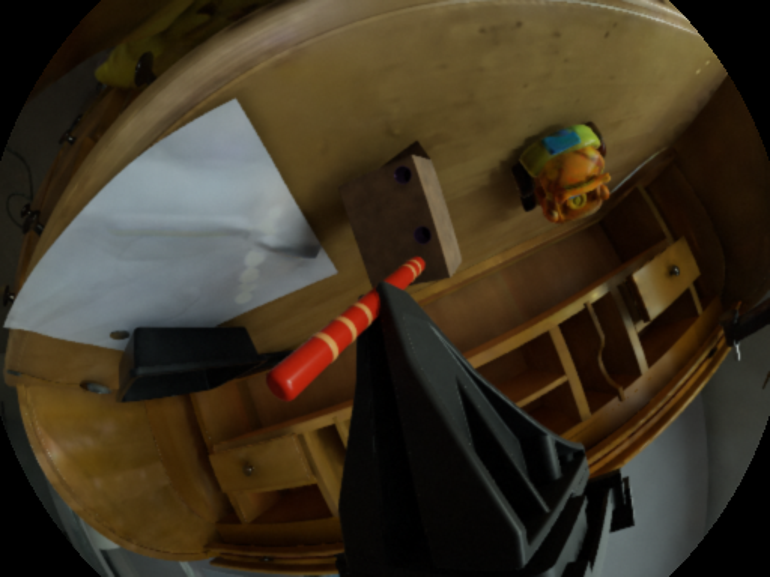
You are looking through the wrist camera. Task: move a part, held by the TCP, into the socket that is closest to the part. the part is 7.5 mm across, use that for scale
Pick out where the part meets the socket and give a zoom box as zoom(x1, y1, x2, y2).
zoom(340, 170, 500, 330)
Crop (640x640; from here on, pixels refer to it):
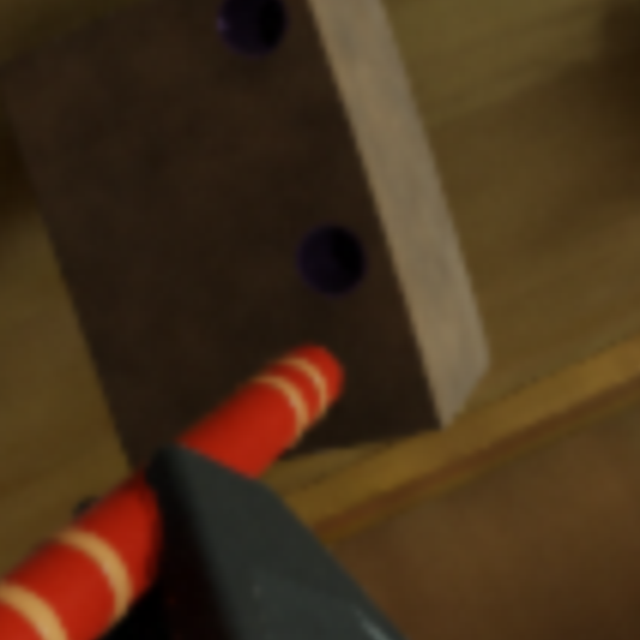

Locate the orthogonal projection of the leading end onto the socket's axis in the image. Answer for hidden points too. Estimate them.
(273, 293)

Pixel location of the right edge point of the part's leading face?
(345, 378)

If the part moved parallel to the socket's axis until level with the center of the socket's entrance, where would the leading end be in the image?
(364, 331)

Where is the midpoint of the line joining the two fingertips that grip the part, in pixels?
(179, 493)

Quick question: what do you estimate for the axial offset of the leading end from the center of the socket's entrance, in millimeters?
19.9 mm

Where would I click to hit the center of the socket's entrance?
(331, 260)

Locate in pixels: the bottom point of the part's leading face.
(311, 405)

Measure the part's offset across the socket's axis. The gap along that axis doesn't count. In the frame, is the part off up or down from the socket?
down

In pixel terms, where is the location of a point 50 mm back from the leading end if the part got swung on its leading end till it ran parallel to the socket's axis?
(77, 566)

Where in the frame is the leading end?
(312, 373)
